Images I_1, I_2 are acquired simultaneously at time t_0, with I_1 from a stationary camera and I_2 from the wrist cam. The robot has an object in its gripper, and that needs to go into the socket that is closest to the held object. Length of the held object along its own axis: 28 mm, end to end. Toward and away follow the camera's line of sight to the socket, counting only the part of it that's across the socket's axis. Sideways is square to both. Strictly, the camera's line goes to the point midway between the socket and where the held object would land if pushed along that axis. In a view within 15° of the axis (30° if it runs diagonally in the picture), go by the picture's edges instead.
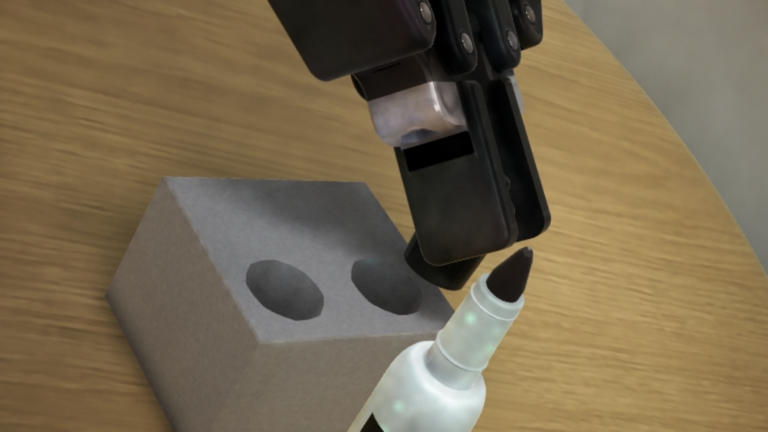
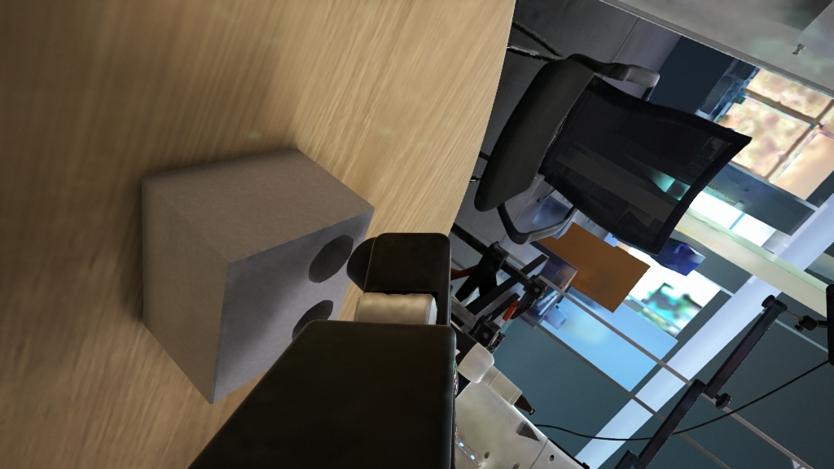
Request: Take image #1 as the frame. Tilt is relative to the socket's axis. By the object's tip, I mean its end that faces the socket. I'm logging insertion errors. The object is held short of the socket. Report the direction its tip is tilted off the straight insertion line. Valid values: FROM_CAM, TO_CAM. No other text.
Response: TO_CAM
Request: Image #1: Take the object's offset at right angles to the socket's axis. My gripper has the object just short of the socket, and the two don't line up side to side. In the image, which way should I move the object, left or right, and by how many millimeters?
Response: Left, 7.0 mm
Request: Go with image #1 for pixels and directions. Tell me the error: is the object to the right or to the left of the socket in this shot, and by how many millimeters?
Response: To the right, 7.0 millimeters
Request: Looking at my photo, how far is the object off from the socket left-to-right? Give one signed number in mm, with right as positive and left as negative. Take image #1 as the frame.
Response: +7.0 mm
